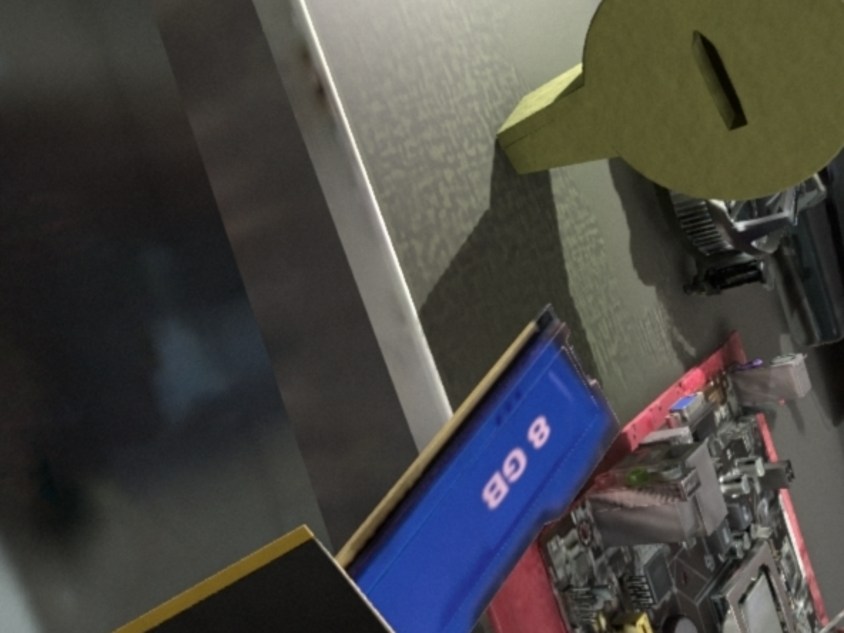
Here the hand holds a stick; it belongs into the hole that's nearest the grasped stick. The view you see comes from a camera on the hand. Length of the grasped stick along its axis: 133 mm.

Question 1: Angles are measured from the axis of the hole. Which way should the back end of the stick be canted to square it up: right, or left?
It should be canted right.
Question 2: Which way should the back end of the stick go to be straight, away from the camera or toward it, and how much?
Toward the camera, 6.5 degrees.
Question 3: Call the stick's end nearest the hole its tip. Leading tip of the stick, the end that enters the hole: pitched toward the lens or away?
Toward the lens
